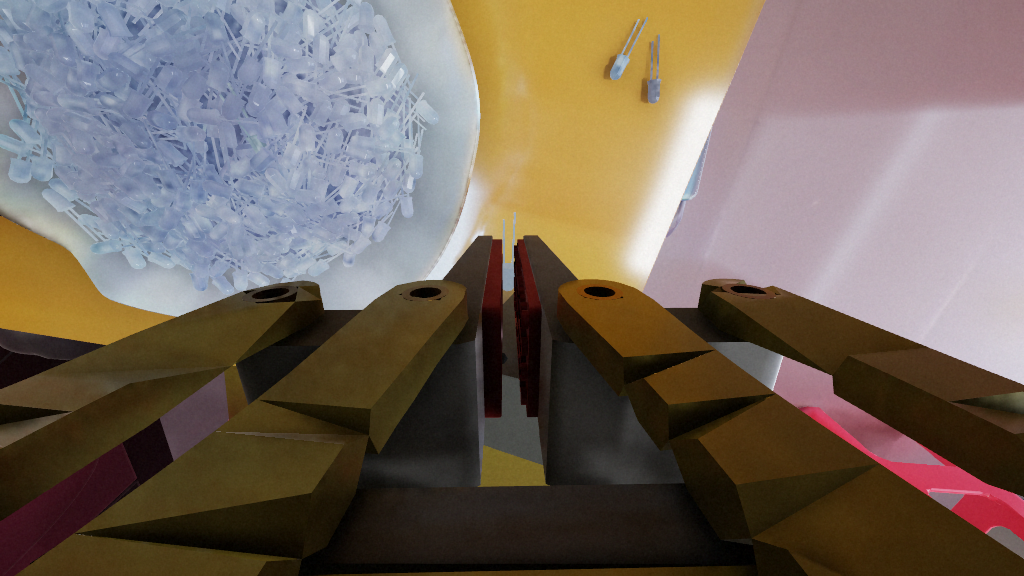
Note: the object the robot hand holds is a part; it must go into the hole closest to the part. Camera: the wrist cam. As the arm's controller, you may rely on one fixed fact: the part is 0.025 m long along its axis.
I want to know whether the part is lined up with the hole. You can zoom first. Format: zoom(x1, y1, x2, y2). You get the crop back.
zoom(380, 140, 670, 430)
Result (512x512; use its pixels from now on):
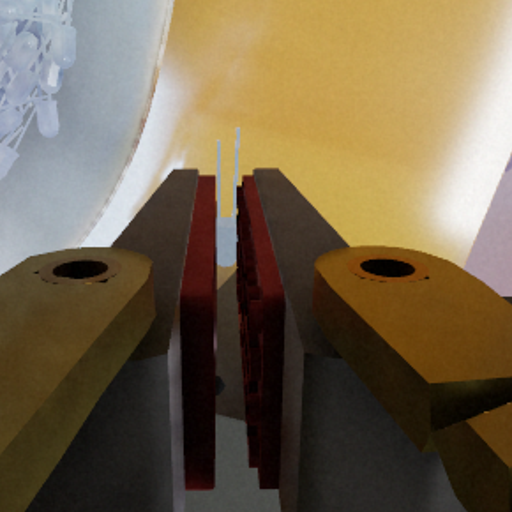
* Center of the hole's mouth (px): [203, 385]
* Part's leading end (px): [224, 265]
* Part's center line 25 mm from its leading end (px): [229, 129]
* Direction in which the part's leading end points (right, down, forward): [-0.03, 0.92, 0.40]
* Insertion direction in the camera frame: [-0.02, 0.92, 0.39]
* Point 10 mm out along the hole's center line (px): [203, 343]
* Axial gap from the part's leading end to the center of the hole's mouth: 29.5 mm
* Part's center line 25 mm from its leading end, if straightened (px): [227, 128]
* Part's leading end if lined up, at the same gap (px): [204, 255]
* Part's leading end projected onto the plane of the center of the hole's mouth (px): [222, 399]
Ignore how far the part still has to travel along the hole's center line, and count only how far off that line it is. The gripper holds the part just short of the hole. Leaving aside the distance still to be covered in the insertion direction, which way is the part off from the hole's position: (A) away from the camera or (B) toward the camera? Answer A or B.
B
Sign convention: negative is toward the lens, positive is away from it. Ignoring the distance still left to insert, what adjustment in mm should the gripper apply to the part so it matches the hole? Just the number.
4.8
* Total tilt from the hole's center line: 1 degree
